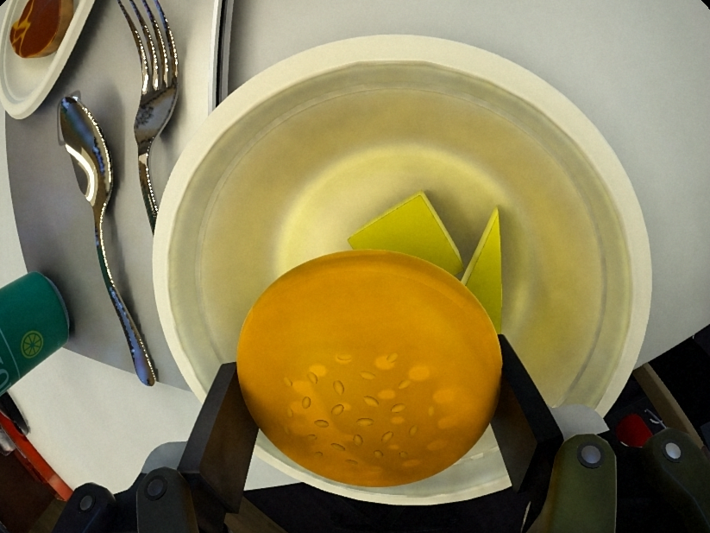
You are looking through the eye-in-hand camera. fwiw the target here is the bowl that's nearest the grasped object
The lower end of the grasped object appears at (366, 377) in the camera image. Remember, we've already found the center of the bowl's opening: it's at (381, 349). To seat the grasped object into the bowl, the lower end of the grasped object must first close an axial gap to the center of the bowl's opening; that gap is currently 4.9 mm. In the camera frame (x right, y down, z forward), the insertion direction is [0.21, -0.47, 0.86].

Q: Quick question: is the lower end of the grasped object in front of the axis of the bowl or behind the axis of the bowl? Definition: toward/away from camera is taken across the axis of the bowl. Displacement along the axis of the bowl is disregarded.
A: Behind

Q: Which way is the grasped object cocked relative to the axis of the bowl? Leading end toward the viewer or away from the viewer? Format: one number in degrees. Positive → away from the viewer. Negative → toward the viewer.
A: 6
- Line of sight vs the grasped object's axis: 33°
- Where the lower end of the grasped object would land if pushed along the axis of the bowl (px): (369, 366)
